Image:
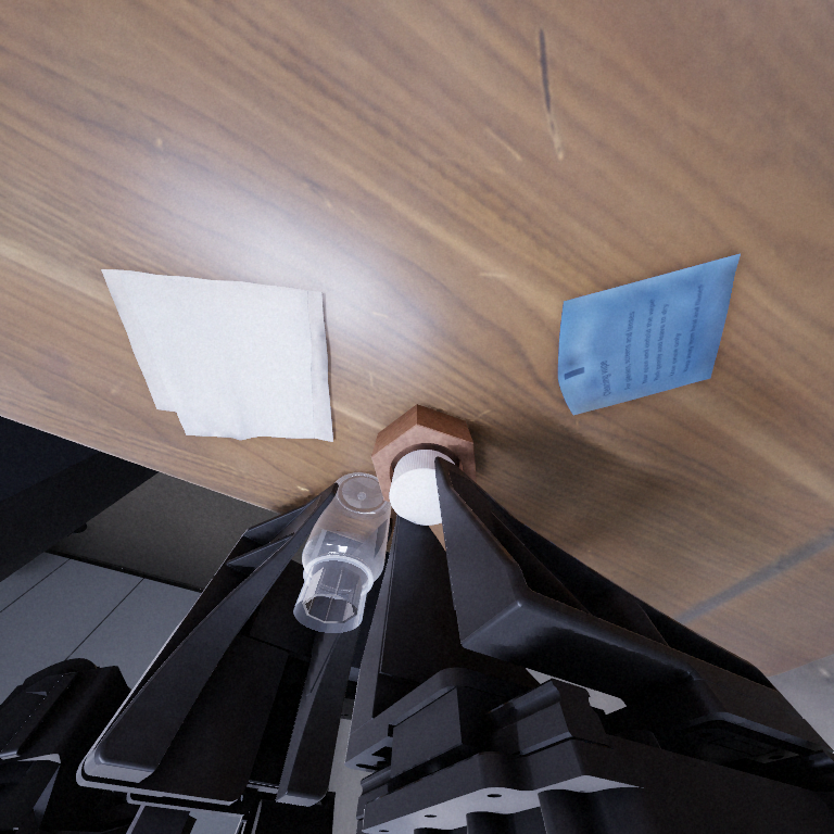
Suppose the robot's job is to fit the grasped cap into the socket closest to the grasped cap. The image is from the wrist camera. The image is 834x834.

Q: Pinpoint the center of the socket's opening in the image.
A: (426, 474)

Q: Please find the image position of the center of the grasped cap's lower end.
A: (426, 477)

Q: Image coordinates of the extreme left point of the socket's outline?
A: (389, 475)

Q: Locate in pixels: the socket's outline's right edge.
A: (462, 472)

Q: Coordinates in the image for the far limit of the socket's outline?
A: (427, 501)

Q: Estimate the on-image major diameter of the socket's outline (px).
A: 73

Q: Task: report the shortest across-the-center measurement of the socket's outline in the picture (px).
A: 58

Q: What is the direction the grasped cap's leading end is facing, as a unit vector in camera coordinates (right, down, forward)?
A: [0.06, -0.41, 0.91]

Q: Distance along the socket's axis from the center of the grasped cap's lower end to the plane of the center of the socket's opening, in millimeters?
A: 2.6 mm

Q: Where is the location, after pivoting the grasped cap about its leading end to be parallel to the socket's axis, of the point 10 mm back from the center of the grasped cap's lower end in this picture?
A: (426, 489)

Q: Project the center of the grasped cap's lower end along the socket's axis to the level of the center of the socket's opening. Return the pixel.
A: (426, 474)

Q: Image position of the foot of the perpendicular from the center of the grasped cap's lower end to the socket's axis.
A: (426, 477)

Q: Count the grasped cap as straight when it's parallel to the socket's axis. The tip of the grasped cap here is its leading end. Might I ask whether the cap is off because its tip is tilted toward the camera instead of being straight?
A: No

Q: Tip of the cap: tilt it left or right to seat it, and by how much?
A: Left by 3°

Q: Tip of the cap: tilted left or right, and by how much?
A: Right by 3°
